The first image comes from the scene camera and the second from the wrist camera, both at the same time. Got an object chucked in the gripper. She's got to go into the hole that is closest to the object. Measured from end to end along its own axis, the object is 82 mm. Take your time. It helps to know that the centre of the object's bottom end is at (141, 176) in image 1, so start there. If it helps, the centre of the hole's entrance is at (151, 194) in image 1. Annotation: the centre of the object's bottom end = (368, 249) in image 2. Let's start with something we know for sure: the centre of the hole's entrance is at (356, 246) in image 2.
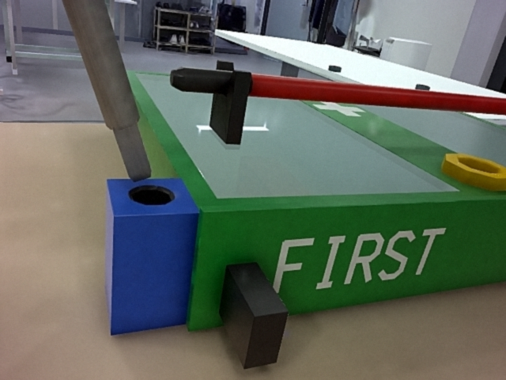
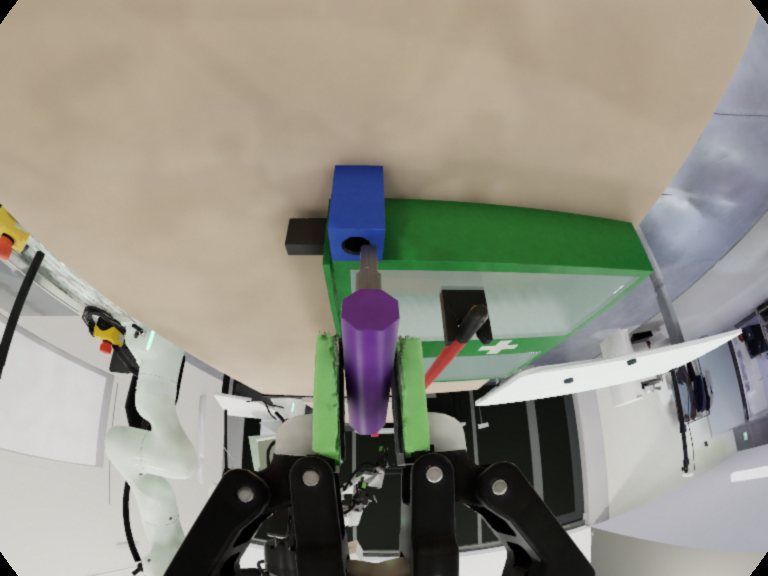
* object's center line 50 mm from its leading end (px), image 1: (93, 30)
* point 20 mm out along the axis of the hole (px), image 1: (155, 140)
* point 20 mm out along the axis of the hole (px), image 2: (355, 279)
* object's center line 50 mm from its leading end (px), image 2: (368, 324)
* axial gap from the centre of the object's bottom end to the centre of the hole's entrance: 4.2 mm
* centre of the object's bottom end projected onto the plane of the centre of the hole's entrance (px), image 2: (368, 242)
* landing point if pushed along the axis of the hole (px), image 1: (140, 187)
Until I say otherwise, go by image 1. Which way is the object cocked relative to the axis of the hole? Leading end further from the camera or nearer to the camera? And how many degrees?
further, 4 degrees
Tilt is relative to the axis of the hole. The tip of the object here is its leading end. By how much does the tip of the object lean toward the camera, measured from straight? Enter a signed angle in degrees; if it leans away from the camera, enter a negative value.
-4°
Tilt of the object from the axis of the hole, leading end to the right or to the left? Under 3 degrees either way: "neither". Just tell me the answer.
right
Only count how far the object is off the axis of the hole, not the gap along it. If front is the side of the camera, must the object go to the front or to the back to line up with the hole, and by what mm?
To the front, 5.6 mm.
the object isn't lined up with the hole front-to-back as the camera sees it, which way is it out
back, away from the camera
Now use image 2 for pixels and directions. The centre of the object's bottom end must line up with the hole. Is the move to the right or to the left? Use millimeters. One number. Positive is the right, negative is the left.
-6.2
